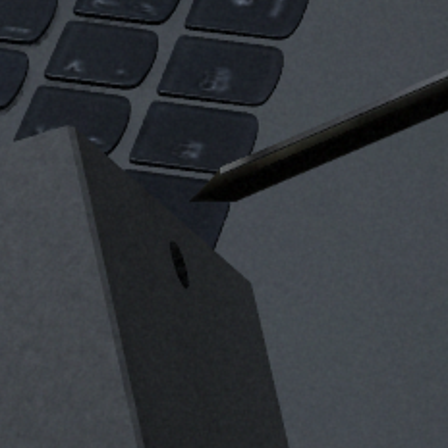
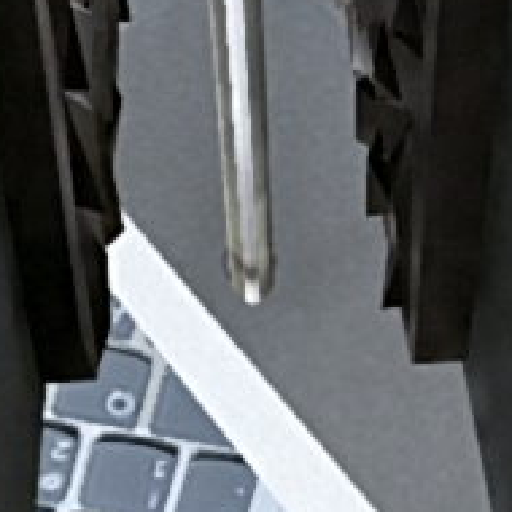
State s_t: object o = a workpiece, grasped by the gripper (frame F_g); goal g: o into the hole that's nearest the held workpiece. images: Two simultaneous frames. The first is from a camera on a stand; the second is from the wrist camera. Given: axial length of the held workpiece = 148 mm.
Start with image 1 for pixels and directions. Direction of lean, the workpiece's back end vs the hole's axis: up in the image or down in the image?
Up
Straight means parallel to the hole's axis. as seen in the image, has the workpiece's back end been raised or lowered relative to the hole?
it's been raised.
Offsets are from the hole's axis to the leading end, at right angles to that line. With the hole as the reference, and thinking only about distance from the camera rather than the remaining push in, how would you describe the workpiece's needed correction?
Further from the camera
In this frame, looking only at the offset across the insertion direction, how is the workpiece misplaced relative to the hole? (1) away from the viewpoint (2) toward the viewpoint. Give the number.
2
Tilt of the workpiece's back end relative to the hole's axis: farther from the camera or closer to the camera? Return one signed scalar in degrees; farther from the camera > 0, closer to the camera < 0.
+1
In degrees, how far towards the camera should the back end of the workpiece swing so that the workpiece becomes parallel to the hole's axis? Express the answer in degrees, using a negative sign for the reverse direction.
+1
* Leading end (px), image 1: (188, 202)
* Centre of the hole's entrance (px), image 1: (178, 263)
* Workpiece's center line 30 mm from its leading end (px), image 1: (431, 98)
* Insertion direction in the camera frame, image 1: [-0.93, 0.28, 0.24]
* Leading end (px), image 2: (254, 307)
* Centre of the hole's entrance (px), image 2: (248, 264)
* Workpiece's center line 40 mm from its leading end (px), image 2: (238, 44)
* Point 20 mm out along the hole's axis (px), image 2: (257, 136)
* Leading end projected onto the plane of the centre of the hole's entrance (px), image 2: (252, 331)
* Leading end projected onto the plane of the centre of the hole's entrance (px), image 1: (154, 212)
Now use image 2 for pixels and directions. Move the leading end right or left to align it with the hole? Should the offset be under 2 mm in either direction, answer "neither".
neither
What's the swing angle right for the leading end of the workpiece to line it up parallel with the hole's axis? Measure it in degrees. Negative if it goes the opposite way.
-4
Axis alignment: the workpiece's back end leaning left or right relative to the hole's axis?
Left
